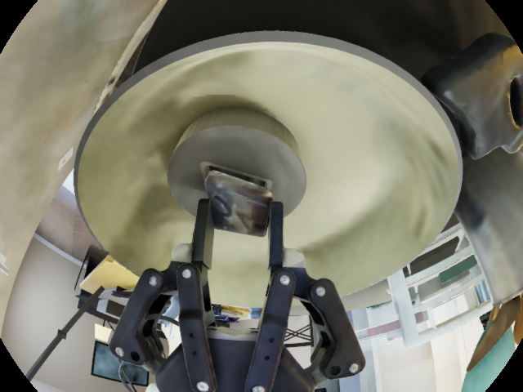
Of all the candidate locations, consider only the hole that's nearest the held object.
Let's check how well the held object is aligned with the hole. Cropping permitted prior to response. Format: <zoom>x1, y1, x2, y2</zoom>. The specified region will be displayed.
<zoom>150, 120, 270, 240</zoom>
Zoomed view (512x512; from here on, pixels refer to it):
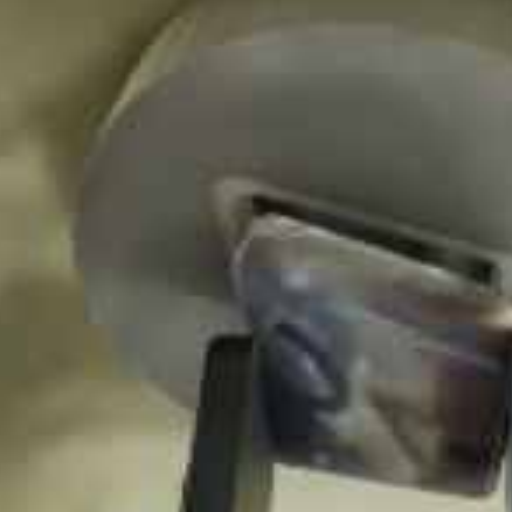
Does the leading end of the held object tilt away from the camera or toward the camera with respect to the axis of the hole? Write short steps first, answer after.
If it were straight, the held object would be seen about 48° from end-on
It's seen about 30° from end-on
Its back end leans 48 - 30 = 18° toward the camera, so its leading end points away from the camera
=> Away
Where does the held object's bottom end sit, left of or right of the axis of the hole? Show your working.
Leading end at (379, 335), hole at (364, 298)
Gap along the axis ≈ 8.0 mm
Pushed straight in, it lands at (382, 298)
Its miss has a component of 17.9 px right
Scale that way ≈ 6.25 px/mm
Offset = 17.9 / 6.25 = 2.9 mm
=> Right
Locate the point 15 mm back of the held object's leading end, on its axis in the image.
(373, 389)
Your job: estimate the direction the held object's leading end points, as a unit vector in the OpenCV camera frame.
[-0.04, -0.49, 0.87]
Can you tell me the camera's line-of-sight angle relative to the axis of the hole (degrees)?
46°
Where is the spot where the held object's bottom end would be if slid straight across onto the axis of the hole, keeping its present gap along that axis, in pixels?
(360, 335)
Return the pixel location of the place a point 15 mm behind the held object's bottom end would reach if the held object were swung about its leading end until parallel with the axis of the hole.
(372, 413)
